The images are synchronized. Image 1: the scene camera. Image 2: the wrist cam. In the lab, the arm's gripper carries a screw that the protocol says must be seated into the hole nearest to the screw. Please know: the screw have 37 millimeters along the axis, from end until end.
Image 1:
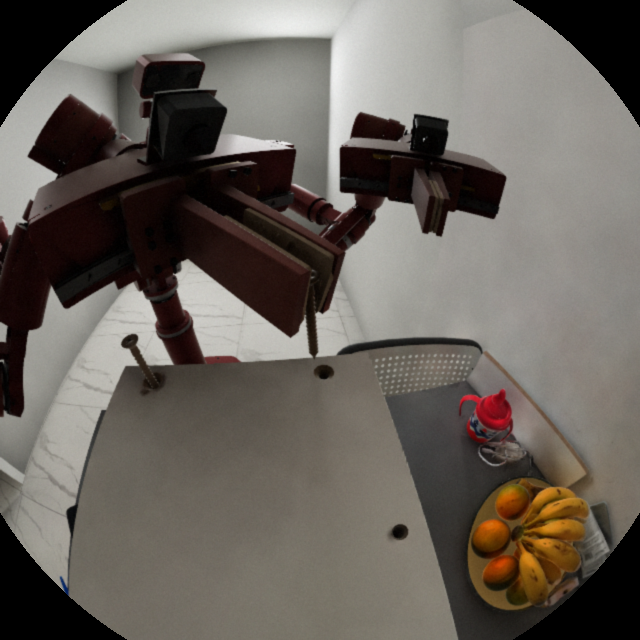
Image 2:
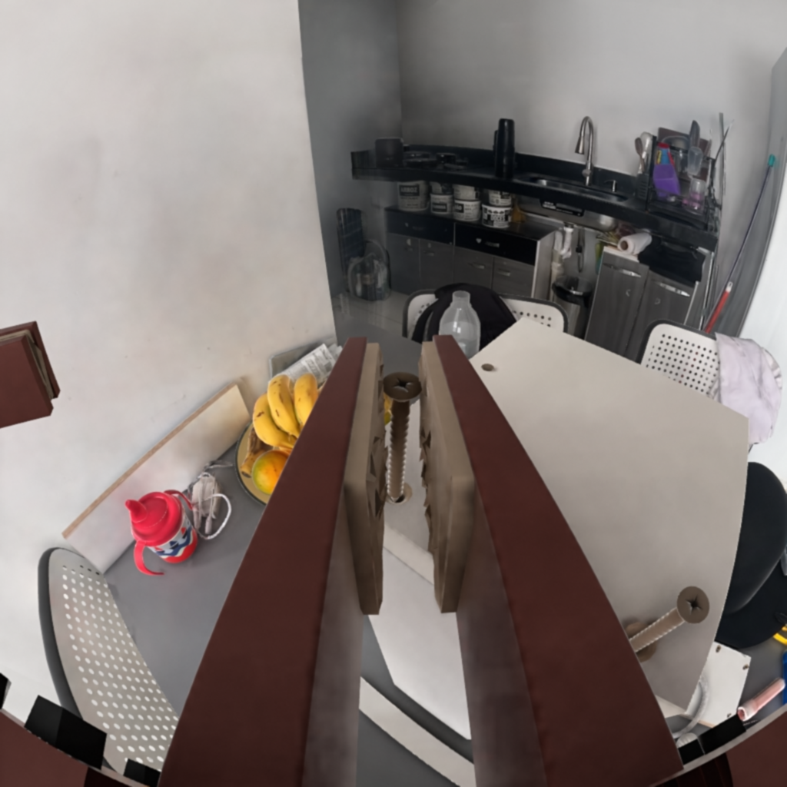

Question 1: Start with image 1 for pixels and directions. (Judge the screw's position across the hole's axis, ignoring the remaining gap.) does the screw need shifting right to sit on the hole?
yes
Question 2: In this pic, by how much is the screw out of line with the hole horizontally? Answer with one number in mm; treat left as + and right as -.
+3.7 mm
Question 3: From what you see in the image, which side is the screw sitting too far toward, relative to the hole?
The left
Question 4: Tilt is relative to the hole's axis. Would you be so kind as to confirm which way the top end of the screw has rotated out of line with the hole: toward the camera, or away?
Toward
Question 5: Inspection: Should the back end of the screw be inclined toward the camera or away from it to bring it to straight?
The back end should be inclined 4° away from the camera.
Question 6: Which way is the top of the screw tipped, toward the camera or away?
toward
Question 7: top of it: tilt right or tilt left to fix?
right
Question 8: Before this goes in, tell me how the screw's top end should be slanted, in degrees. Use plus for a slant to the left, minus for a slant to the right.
-3°
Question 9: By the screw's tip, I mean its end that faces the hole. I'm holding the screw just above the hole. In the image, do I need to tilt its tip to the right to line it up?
No
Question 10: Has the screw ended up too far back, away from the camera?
Yes
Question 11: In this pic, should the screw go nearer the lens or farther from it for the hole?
Nearer
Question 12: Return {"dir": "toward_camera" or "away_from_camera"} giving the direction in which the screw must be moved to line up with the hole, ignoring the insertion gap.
{"dir": "toward_camera"}
